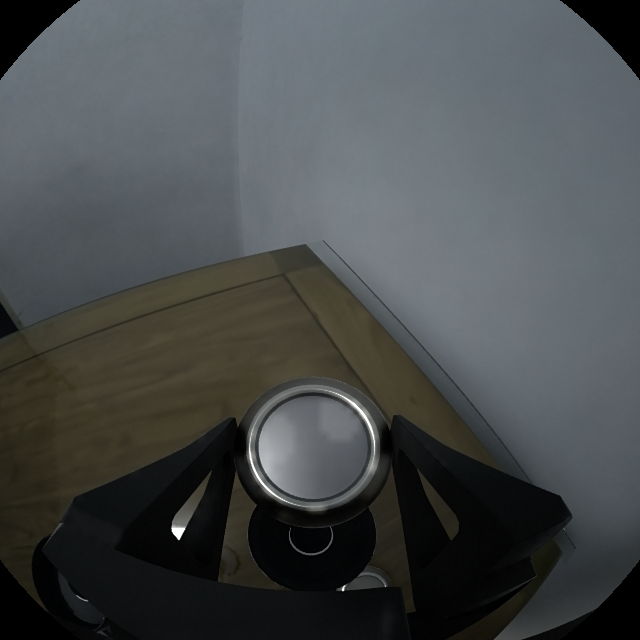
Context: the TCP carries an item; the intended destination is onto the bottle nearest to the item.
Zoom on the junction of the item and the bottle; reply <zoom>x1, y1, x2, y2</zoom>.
<zoom>140, 260, 520, 640</zoom>
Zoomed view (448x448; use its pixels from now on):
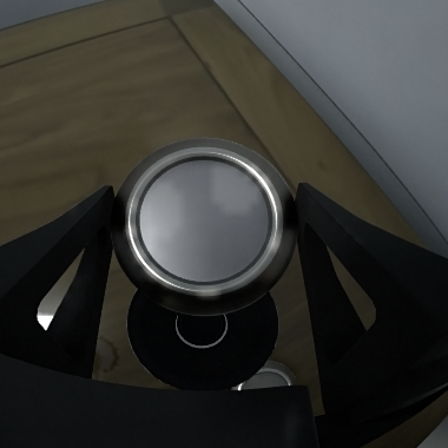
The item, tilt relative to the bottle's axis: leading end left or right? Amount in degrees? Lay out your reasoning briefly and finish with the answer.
Leading end at [204, 225]
10 mm back along its center line: [204, 219]
If it were straight, that would be at [206, 216]
The difference has a component of 2.1 px left
At about 3.15 px/mm, that's 2.1 / 3.15 = 0.7 mm
Its back end leans asin(0.7 / 10) = 4° that way, so its leading end points right
Answer: 4° right
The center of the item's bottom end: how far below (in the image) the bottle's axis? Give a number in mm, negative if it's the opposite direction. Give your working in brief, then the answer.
Leading end at [204, 225], bottle at [203, 324]
Gap along the axis ≈ 26.1 mm
Pushed straight on, it lands at [200, 243]
Its miss has a component of 80.8 px toward the top of the picture
Scale that way ≈ 2.33 px/mm
Offset = 80.8 / 2.33 = 34.7 mm
Answer: -34.7
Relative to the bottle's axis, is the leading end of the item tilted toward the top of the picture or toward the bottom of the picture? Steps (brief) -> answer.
Leading end at [204, 225]
10 mm back along its center line: [204, 219]
If it were straight, that would be at [206, 216]
The difference has a component of 3.2 px toward the bottom of the picture
At about 2.88 px/mm, that's 3.2 / 2.88 = 1.1 mm
Its back end leans asin(1.1 / 10) = 6° that way, so its leading end points toward the top of the picture
Answer: up
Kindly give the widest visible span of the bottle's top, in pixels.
154
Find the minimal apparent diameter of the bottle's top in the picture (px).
137
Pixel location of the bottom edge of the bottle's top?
[203, 393]
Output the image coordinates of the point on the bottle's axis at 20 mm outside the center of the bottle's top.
[207, 324]
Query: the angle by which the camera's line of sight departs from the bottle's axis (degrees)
4
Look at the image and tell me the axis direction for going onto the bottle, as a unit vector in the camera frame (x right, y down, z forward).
[-0.09, 0.70, 0.71]
